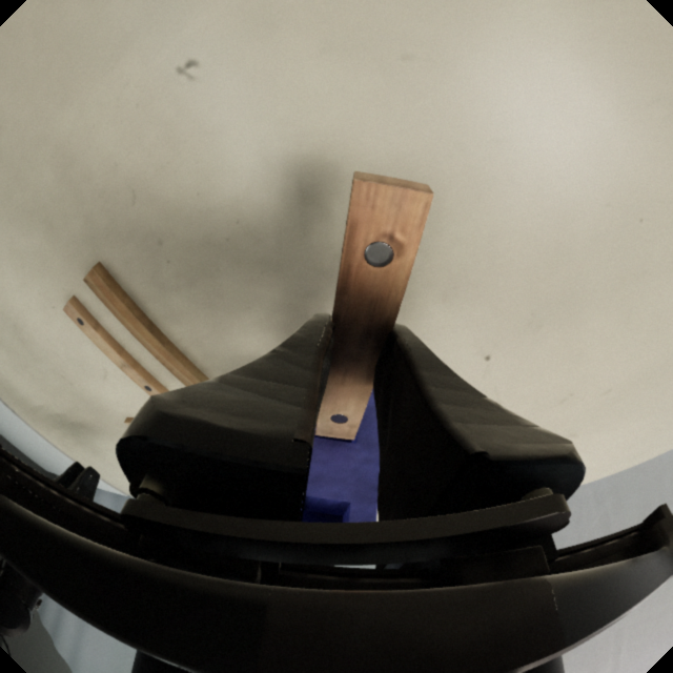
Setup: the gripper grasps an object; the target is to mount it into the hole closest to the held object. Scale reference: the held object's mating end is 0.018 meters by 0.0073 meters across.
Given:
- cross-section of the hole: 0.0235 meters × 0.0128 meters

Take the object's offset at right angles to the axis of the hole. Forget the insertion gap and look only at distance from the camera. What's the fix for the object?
Move it away from the camera.
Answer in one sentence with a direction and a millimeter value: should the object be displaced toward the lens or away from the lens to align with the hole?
It should be displaced 2.1 mm away from the lens.
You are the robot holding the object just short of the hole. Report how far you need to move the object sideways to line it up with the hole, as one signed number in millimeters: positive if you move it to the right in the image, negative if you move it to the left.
-1.5 mm
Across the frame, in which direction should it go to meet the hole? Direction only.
left
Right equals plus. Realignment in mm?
-1.5 mm
